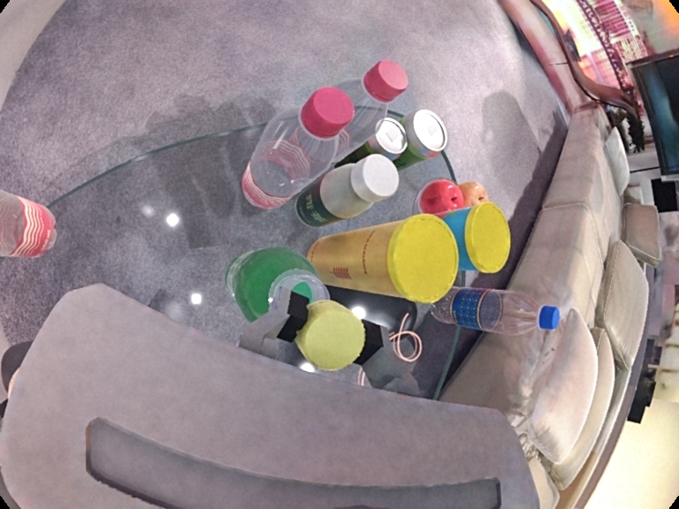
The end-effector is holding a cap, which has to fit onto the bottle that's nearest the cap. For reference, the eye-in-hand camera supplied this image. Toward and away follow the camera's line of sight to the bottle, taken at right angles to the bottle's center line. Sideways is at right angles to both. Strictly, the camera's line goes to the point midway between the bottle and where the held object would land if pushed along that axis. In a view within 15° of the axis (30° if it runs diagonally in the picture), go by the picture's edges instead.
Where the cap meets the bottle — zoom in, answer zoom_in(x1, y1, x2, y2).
zoom_in(210, 240, 390, 420)
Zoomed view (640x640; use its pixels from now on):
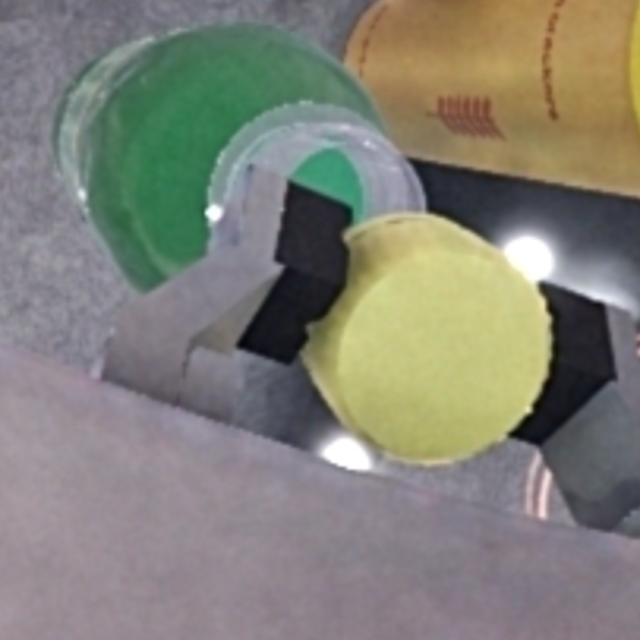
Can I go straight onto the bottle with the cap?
No. Swing the cap's rear end 5° up in the image and 6° farther from the camera, pivoting on its leading end. Shift the cap 9.2 mm up in the image and 12.3 mm closer to the camera. Then slide it straight on.
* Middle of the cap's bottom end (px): [405, 320]
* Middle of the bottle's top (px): [346, 220]
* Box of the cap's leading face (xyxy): [296, 213, 507, 422]
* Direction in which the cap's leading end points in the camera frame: [-0.31, 0.00, 0.95]
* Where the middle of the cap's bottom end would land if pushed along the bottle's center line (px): [389, 311]
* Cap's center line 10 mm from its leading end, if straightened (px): [434, 336]
